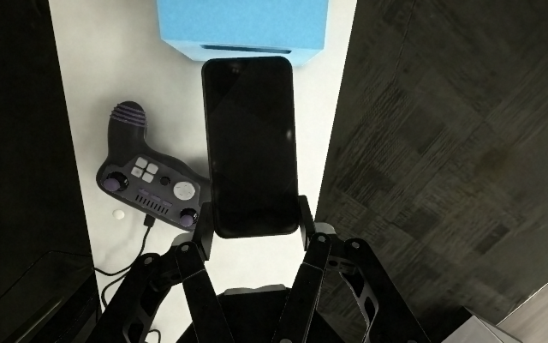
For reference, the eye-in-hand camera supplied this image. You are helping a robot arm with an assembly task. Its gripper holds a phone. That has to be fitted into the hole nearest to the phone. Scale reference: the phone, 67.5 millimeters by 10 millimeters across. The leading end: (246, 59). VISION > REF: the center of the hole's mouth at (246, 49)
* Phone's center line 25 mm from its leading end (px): (248, 93)
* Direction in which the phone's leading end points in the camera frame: [-0.06, -1.00, -0.08]
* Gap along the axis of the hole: 9.0 mm
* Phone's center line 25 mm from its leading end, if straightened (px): (246, 94)
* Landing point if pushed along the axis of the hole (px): (246, 45)
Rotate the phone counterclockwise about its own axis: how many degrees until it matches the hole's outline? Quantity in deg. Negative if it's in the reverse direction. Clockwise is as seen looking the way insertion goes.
-2.4
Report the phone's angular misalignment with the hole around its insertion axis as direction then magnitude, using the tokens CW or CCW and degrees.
CCW 2.4
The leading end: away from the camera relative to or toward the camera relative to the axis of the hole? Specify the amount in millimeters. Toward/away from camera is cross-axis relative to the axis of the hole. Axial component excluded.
Can't tell exactly from this view: somewhere between 14.0 mm toward and 1.0 mm away. I'd look again from closer, or from another side.
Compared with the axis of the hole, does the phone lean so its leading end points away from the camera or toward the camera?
Away
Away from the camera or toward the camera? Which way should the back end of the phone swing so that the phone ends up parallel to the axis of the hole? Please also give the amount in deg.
Away, 14.2°
